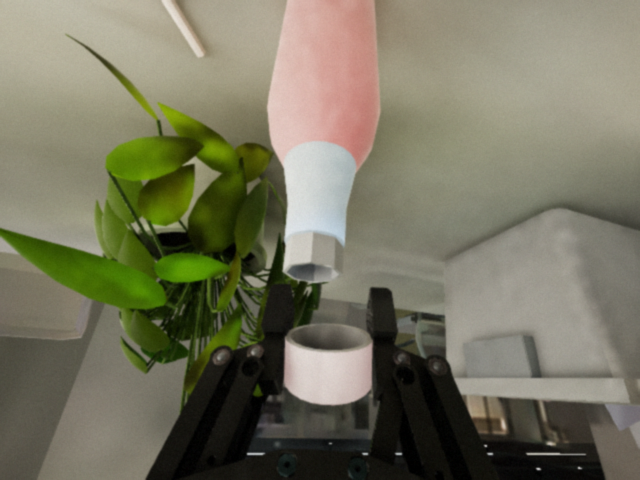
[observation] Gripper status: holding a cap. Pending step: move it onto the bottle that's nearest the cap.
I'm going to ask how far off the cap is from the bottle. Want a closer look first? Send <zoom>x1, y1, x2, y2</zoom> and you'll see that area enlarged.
<zoom>220, 210, 430, 420</zoom>
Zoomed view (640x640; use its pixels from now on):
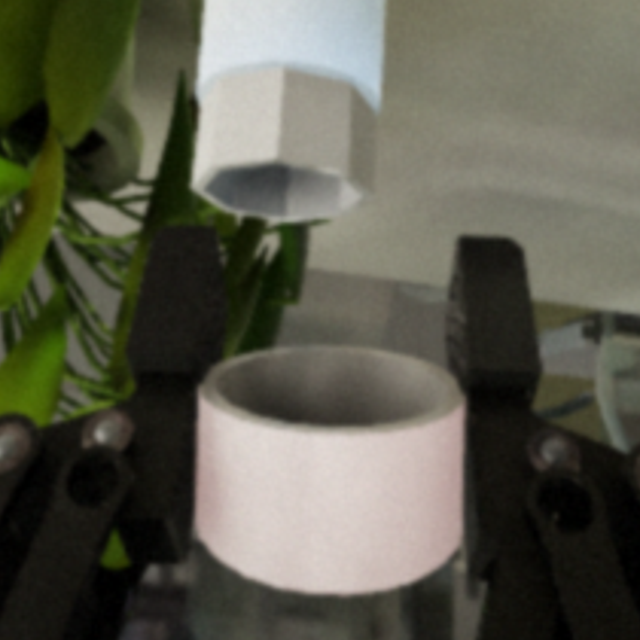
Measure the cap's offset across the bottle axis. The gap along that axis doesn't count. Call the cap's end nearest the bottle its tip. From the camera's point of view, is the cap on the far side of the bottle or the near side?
The near side
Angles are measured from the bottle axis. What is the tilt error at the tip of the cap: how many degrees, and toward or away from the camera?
26° toward the camera
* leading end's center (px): (331, 383)
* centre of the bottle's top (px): (282, 193)
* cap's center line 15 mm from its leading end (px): (328, 516)
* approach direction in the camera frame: [0.05, -0.90, 0.44]
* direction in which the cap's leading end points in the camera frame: [0.02, -1.00, 0.00]
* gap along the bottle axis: 26 mm
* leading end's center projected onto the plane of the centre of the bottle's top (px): (339, 171)
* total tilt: 26°
